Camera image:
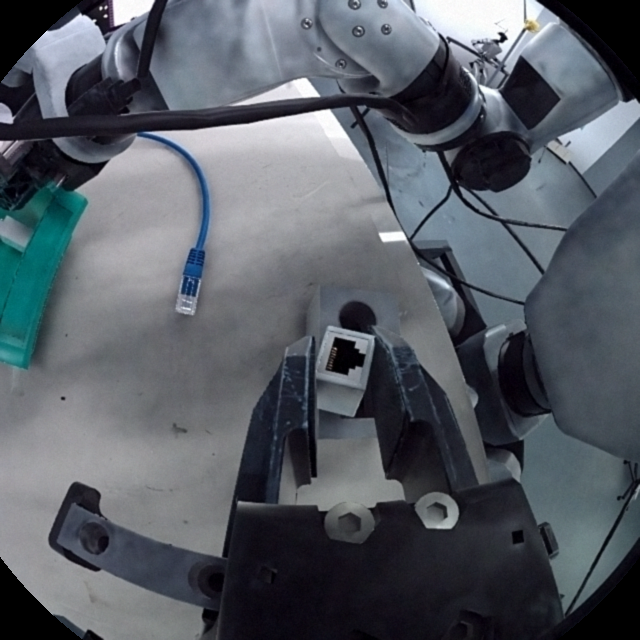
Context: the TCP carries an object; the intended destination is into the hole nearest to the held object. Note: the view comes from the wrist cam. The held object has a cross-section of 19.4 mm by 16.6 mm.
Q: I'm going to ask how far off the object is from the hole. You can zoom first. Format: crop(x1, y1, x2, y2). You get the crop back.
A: crop(230, 290, 380, 440)
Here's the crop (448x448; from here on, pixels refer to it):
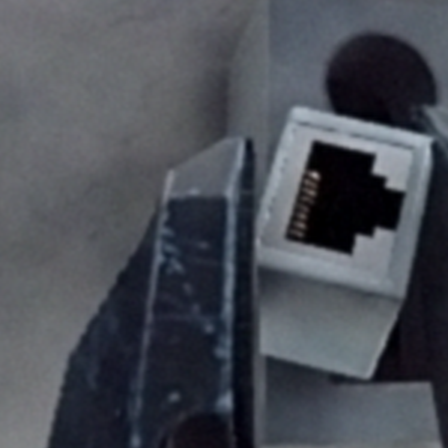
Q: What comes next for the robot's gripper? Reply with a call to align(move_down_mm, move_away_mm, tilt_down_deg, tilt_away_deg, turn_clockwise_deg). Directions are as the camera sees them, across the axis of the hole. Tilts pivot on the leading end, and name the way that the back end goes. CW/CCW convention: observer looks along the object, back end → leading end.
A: align(3.8, 10.9, 16, 9, -16)
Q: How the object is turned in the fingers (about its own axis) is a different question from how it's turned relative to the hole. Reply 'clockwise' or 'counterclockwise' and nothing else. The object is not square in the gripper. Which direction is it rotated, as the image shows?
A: clockwise
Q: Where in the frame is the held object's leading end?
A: (327, 303)
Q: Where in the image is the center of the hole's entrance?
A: (389, 311)
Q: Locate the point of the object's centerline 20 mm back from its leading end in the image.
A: (336, 250)
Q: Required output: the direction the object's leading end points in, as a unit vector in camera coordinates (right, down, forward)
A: [0.01, 0.55, 0.84]
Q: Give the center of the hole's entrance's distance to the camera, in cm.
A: 12.6 cm
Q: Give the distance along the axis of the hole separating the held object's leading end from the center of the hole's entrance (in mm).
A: 5.7
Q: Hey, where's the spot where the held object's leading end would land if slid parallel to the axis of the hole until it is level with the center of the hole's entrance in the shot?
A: (316, 307)
